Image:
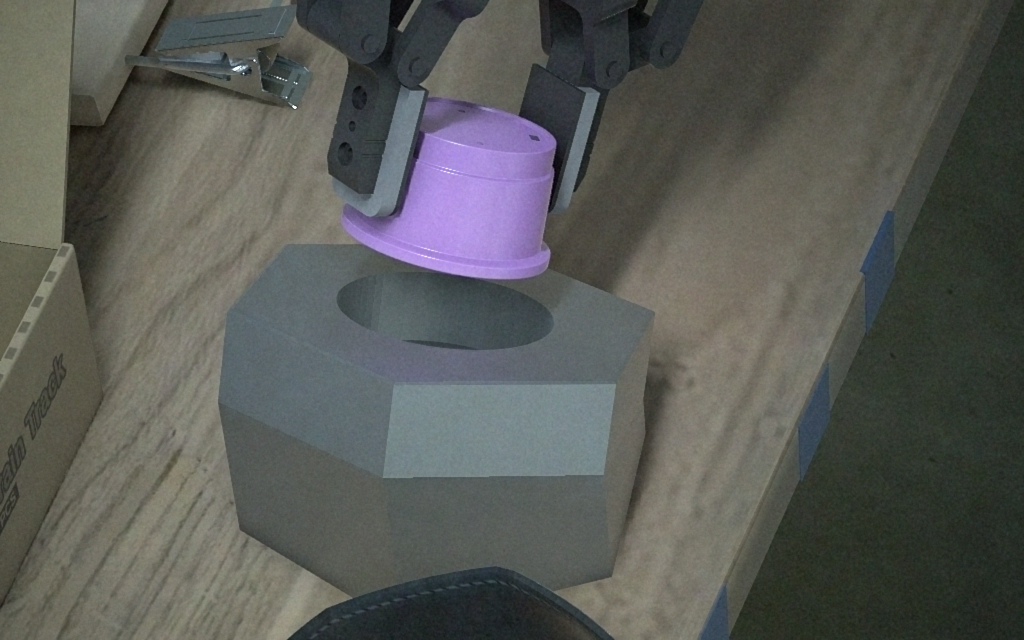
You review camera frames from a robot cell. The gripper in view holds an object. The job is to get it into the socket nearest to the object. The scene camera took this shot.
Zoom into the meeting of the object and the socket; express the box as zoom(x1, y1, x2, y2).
zoom(260, 0, 690, 430)
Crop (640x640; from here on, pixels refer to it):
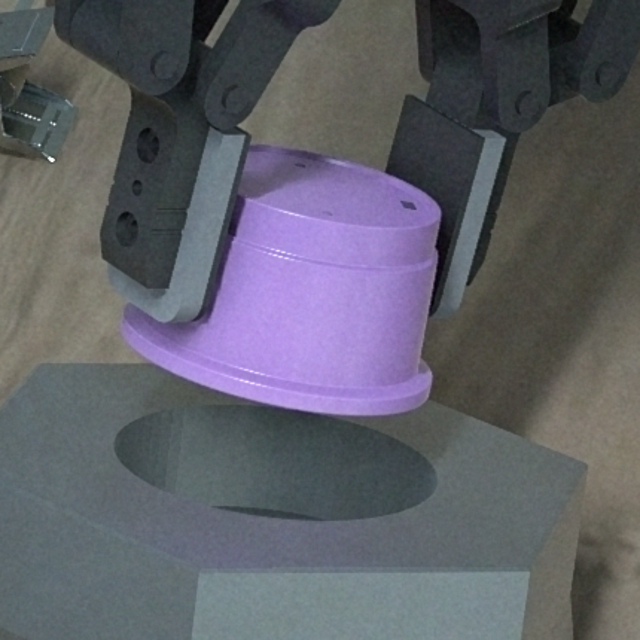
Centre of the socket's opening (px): (276, 461)
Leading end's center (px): (274, 360)
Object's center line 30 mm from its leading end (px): (309, 205)
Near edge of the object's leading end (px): (269, 405)
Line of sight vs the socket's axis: 70 degrees
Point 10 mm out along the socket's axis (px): (282, 410)
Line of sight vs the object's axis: 74 degrees
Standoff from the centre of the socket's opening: 18.7 mm
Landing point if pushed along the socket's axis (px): (262, 455)
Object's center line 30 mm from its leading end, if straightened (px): (293, 204)

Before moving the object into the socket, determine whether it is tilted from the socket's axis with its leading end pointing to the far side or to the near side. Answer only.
Near side

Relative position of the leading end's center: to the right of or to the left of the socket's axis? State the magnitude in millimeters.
Left, 2.5 mm

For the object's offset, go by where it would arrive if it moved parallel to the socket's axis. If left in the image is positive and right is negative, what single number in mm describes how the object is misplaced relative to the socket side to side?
+2.5 mm
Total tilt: 6 degrees
